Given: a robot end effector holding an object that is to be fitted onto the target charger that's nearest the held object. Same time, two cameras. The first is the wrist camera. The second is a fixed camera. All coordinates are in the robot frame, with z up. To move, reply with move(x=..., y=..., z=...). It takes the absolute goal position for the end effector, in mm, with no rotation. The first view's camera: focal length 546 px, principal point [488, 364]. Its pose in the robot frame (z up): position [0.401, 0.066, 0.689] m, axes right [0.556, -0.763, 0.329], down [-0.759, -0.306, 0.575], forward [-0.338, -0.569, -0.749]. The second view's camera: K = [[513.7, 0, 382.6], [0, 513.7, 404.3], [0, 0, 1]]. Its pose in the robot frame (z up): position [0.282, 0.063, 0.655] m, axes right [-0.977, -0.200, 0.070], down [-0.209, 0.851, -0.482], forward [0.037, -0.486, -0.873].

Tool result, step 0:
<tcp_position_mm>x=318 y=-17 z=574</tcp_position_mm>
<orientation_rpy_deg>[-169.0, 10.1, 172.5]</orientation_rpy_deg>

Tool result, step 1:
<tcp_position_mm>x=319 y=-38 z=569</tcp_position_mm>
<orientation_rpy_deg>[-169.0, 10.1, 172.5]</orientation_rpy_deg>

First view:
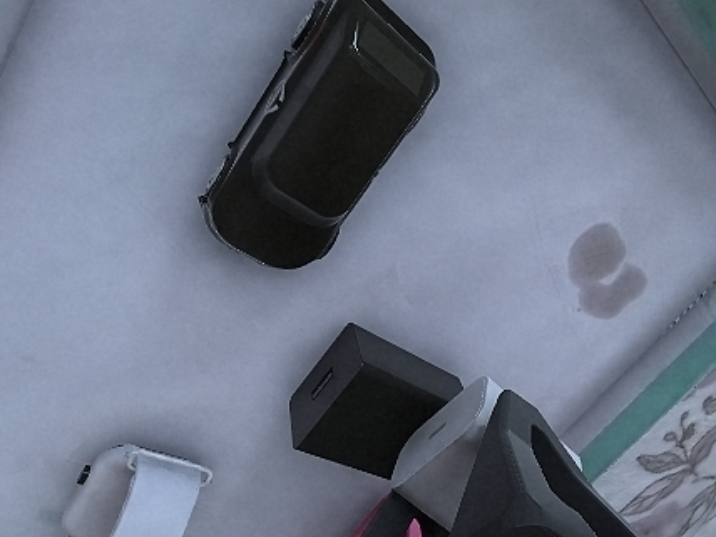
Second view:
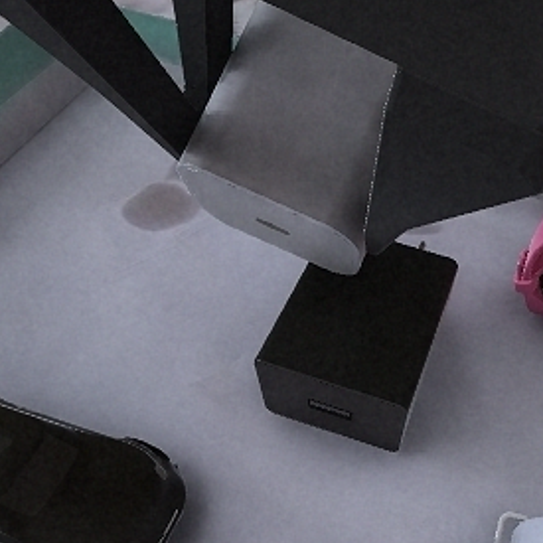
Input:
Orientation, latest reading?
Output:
[-169.0, 10.1, 172.5]

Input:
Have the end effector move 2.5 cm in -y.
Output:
move(x=319, y=-63, z=569)

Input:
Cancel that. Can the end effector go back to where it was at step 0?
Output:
move(x=318, y=-17, z=574)
